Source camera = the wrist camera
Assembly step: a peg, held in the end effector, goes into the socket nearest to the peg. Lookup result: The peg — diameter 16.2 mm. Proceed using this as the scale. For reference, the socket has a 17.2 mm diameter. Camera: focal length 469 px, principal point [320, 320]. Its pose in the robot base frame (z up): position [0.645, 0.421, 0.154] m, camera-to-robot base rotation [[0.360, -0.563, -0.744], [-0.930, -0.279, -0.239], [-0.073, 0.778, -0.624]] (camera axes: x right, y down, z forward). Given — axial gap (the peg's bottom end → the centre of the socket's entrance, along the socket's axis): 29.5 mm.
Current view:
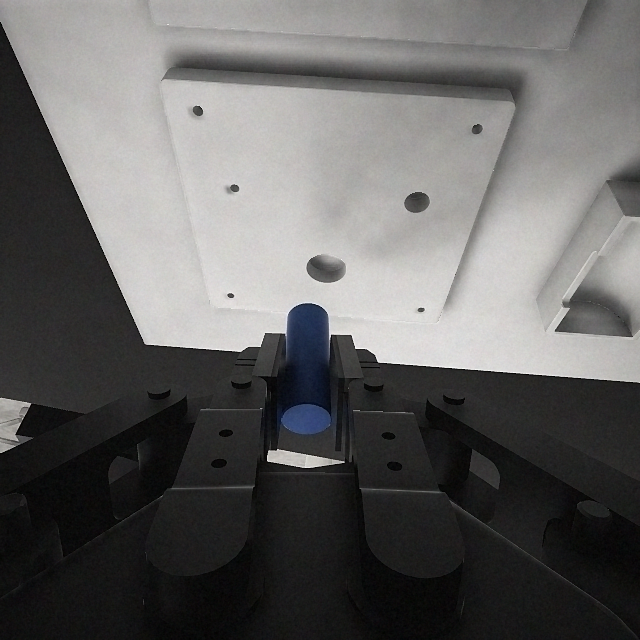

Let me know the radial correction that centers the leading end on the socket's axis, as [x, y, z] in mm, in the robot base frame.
[0.2, -5.6, 0.0]
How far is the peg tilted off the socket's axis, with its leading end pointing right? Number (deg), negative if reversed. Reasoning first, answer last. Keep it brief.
Leading end at [308, 318]
30 mm back along its center line: [307, 374]
If it were straight, that would be at [300, 384]
The difference has a component of 5.9 px right
At about 2.87 px/mm, that's 5.9 / 2.87 = 2.1 mm
Its rear end leans asin(2.1 / 30) = 4° that way, so its leading end points left
Answer: -4
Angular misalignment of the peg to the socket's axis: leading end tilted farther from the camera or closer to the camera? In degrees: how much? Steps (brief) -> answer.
If it were straight, the peg would be seen about 51° from end-on
It's seen about 40° from end-on
Its rear end leans 51 - 40 = 11° closer to the camera, so its leading end points farther from the camera
Answer: 11° farther
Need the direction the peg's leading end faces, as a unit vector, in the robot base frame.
[-0.20, 0.01, -0.98]
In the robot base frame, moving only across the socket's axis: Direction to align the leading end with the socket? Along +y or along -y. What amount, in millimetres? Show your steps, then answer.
Move right ≈ 5.5 mm, along [0.29, -0.96, 0.00]
Move farther from the camera ≈ 1.4 mm, along [-0.96, -0.29, 0.00]
y: 5.5 × -0.96 + 1.4 × -0.29 = -5.7 mm
Answer: 5.7 mm -y
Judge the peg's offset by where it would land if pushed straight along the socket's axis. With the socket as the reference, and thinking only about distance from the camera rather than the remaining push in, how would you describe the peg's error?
Closer to the camera than the target
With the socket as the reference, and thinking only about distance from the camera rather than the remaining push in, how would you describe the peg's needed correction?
Further from the camera
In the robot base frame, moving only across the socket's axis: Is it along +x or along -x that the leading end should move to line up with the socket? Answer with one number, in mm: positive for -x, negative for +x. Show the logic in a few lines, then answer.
Move right ≈ 5.5 mm, along [0.29, -0.96, 0.00]
Move farther from the camera ≈ 1.4 mm, along [-0.96, -0.29, 0.00]
x: 5.5 × 0.29 + 1.4 × -0.96 = 0.3 mm
Answer: -0.3
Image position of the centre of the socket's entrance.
[326, 269]
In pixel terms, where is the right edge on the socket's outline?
[346, 271]
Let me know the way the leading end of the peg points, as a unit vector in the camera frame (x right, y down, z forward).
[-0.01, -0.65, 0.76]
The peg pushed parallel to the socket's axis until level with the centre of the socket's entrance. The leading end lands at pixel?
[314, 265]
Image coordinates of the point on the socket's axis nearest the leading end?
[321, 322]
